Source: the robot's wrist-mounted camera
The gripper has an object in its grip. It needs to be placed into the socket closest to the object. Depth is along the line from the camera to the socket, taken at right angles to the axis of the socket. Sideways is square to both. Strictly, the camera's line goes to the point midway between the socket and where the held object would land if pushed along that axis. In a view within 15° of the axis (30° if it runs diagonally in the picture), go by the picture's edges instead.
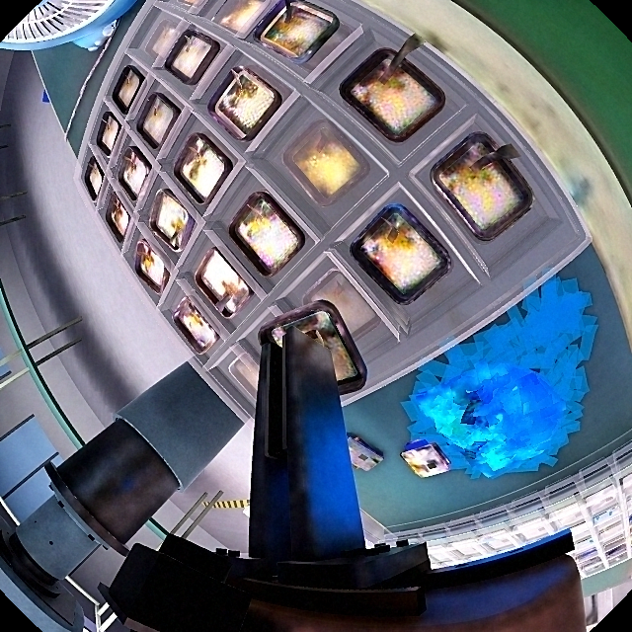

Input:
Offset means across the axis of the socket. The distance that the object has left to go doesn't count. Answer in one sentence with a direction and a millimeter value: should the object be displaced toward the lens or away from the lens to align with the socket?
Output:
It should be displaced 3.9 mm away from the lens.
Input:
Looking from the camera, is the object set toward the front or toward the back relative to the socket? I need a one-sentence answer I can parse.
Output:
It is set toward the front.
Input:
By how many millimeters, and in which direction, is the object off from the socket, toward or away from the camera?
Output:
3.9 mm toward the camera
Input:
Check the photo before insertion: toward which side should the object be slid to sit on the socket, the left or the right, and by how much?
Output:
The left, 3.1 mm
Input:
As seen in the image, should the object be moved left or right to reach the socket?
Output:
Left
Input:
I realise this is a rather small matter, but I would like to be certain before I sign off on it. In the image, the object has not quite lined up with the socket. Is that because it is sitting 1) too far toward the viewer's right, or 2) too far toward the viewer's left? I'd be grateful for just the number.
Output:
1
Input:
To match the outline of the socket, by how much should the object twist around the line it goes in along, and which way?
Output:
Anticlockwise, 18°.
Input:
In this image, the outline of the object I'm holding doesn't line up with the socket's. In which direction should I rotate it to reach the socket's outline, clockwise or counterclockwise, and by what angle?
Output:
Counterclockwise, 18°.
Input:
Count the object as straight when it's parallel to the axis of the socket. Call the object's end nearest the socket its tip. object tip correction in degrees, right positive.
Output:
9
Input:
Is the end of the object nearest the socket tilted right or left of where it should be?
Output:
left
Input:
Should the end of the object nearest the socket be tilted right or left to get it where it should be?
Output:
right
